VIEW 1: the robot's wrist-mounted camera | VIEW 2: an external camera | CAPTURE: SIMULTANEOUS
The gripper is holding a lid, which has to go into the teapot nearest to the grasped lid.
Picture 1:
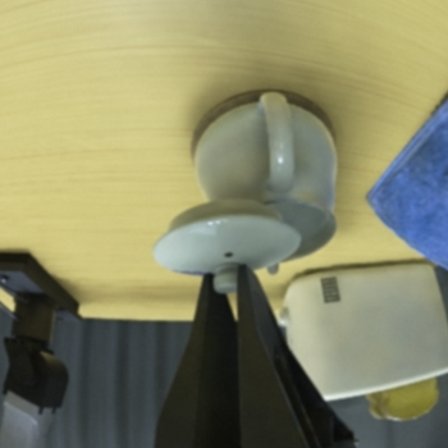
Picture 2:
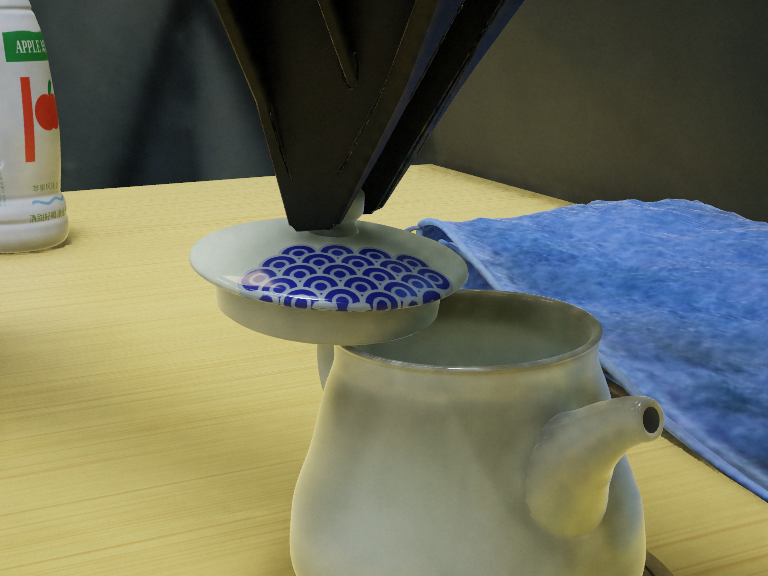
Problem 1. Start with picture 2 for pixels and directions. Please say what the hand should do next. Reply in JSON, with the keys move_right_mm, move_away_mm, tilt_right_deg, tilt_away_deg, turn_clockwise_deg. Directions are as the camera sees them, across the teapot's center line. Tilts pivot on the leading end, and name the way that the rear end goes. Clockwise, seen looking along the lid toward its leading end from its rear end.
{"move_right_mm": 31.7, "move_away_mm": -2.2, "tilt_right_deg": -6, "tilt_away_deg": 4, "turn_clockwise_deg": 0}
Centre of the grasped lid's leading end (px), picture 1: [224, 228]
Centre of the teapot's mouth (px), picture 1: [277, 237]
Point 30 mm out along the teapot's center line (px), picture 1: [284, 293]
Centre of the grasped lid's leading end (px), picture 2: [327, 304]
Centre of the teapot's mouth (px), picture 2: [464, 323]
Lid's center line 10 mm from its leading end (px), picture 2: [330, 263]
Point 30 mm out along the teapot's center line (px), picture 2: [464, 194]
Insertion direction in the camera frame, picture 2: [0.02, 0.97, 0.26]
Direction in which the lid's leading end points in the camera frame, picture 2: [-0.08, 0.94, 0.32]
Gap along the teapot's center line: 4.5 mm
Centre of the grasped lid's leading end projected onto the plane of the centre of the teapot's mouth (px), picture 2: [328, 323]
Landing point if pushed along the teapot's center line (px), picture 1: [224, 220]
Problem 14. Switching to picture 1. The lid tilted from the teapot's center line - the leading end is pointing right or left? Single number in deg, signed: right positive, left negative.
-2
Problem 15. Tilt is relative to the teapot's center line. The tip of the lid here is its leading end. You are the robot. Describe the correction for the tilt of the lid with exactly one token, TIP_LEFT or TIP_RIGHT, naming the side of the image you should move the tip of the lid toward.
TIP_RIGHT
